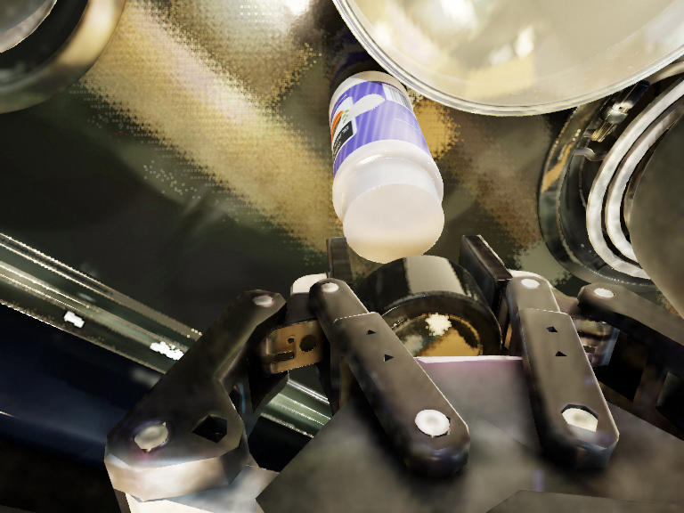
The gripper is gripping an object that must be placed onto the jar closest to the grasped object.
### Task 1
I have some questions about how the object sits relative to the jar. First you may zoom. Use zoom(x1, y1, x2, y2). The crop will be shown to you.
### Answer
zoom(240, 120, 570, 450)
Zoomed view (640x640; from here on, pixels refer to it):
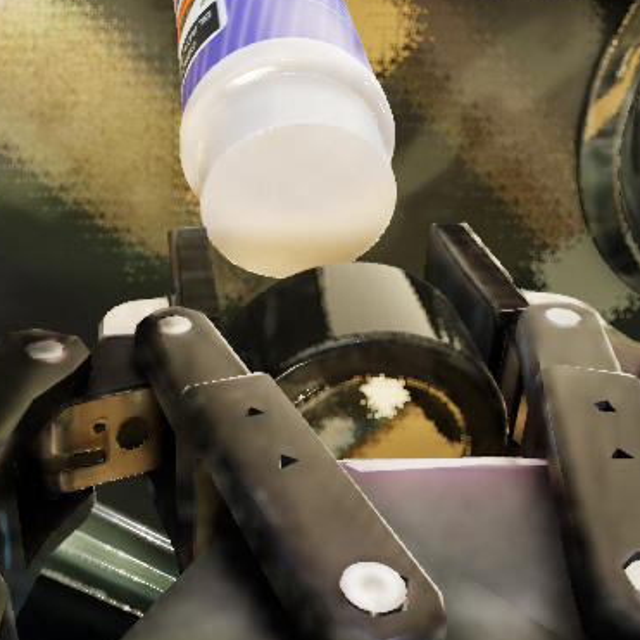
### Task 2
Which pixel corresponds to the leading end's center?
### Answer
(341, 371)
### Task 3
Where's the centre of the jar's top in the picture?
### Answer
(298, 207)
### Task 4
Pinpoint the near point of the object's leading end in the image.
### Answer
(318, 265)
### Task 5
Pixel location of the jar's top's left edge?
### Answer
(201, 227)
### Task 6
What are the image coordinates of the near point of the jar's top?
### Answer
(281, 124)
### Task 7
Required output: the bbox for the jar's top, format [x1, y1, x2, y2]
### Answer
[200, 123, 396, 279]
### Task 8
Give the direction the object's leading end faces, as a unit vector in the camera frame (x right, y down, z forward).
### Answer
[-0.04, -0.50, 0.86]
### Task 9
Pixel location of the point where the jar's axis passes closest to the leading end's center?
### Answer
(322, 331)
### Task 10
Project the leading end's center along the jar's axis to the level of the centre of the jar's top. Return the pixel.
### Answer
(314, 246)
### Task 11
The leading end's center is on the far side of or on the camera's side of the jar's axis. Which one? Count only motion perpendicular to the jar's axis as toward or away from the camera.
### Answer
far side
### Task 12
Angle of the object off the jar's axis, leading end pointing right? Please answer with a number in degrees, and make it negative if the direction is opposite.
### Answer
-3
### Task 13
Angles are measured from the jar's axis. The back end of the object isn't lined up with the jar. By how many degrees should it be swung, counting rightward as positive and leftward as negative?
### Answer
-3°
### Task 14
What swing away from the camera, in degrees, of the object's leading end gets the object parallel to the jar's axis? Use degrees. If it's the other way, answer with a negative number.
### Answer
-11
